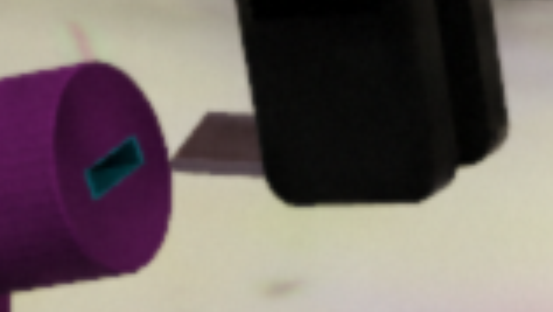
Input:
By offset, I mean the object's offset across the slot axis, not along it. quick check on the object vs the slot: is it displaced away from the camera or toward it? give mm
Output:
away from the camera, 4.7 mm

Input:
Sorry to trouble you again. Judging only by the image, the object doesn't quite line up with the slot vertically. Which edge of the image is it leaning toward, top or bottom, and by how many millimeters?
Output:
Top, 1.5 mm

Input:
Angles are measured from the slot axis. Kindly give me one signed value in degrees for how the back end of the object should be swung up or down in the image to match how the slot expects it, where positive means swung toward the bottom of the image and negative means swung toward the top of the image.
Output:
-11°

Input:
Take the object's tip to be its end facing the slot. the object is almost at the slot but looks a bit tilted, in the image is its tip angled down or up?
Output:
its tip is angled up.

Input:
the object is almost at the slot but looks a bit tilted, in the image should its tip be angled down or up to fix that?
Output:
its tip should be angled down.

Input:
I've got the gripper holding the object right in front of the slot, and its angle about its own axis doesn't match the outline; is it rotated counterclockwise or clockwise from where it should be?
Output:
It's rotated 14° counterclockwise from where it should be.

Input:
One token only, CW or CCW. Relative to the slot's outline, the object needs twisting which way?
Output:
CW

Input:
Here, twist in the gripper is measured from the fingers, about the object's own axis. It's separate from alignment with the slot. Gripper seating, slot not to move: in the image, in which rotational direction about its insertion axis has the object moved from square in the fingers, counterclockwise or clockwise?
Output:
Counterclockwise
